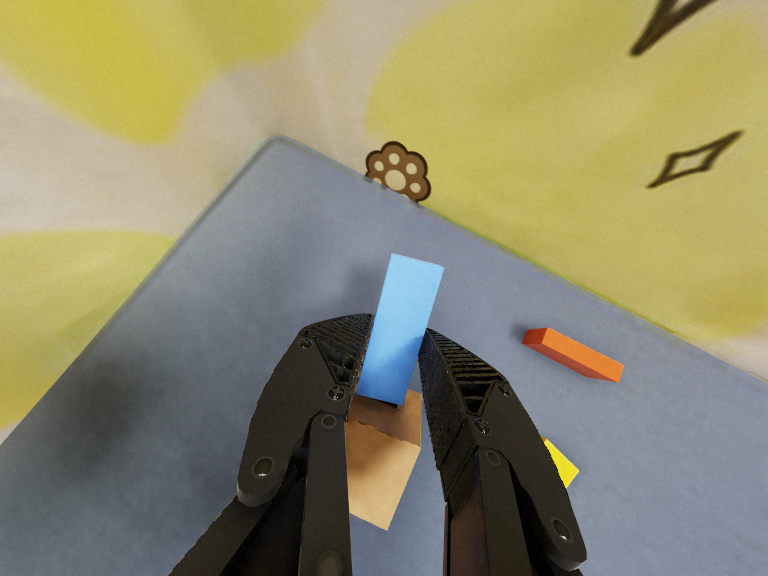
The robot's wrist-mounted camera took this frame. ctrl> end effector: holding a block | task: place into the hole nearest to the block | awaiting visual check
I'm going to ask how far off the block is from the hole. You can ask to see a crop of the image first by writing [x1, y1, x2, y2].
[300, 200, 580, 480]
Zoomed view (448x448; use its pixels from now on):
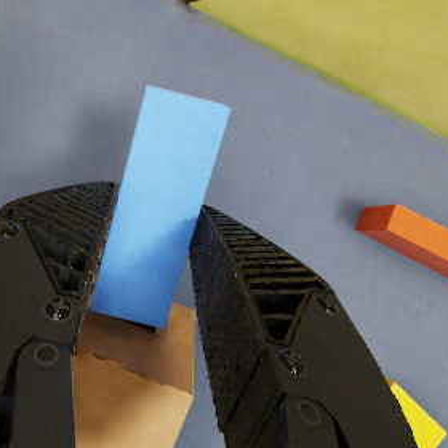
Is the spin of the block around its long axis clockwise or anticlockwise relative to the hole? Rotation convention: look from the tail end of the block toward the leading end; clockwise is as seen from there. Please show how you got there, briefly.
Across its leading end, its midline runs from [91, 299] to [163, 317]
Matched to the hole, that would run from [92, 296] to [163, 320]
So it's rolled about 8° anticlockwise
=> Anticlockwise
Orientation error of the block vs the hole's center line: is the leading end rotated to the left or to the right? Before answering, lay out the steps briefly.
Leading end at [127, 308]
50 mm back along its center line: [161, 187]
If it were straight, that would be at [169, 189]
The difference has a component of 8.3 px to the left
At about 2.83 px/mm, that's 8.3 / 2.83 = 2.9 mm
Its tail end leans asin(2.9 / 50) = 3° that way, so its leading end points to the right
=> Right
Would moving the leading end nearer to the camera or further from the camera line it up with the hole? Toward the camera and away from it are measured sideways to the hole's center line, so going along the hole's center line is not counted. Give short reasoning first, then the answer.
Leading end at [127, 308], hole at [126, 307]
Gap along the axis ≈ 5.1 mm
Pushed straight in, it lands at [123, 319]
Its miss has a component of 11.9 px nearer to the camera
Scale that way ≈ 1.6 px/mm
Offset = 11.9 / 1.6 = 7.4 mm
=> Further
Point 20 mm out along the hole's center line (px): [141, 264]
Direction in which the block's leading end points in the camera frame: [-0.24, 0.95, 0.19]
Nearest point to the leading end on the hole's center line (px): [129, 297]
